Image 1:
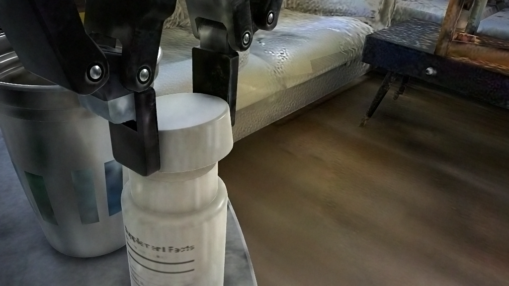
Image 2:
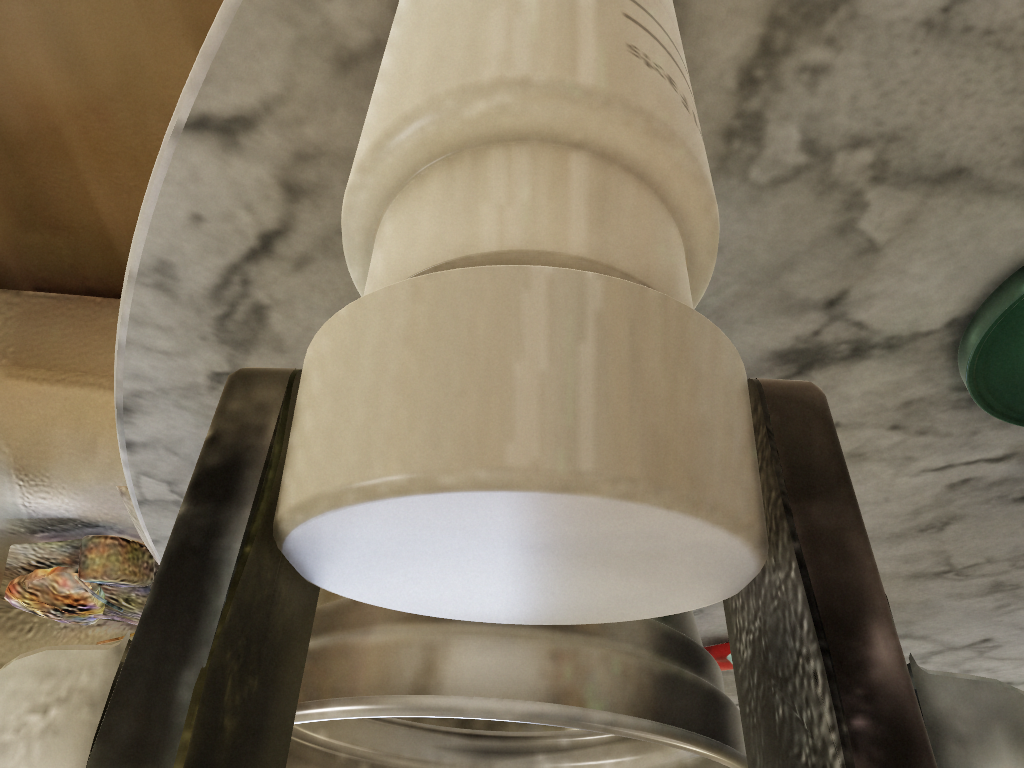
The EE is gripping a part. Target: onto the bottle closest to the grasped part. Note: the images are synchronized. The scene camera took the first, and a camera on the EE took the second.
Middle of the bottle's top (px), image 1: (173, 155)
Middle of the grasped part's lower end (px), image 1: (182, 148)
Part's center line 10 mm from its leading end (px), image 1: (179, 127)
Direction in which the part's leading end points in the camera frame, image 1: [0.07, 0.90, 0.43]
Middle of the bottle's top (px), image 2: (526, 387)
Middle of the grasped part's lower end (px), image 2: (524, 400)
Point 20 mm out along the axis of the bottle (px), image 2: (521, 542)
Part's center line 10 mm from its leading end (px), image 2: (522, 489)
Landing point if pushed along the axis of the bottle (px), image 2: (526, 355)
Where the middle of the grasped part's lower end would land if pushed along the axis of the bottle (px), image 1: (182, 159)
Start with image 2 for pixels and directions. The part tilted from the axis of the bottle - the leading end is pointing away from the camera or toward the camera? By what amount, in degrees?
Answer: Toward, 10°
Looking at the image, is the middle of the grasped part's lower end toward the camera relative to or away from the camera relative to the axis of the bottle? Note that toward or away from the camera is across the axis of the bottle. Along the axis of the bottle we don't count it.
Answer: Toward
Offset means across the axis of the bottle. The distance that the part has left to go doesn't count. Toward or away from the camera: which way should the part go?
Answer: Away from the camera
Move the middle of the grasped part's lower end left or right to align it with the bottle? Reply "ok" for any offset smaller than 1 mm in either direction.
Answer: ok
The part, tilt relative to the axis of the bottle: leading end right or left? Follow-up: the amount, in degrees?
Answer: 0°
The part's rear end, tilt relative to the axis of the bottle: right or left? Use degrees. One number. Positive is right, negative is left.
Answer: 0
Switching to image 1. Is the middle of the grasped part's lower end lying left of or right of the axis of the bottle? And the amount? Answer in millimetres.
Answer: Right, 4.1 mm
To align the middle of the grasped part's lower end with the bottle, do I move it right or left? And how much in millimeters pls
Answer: Left, 4.1 mm
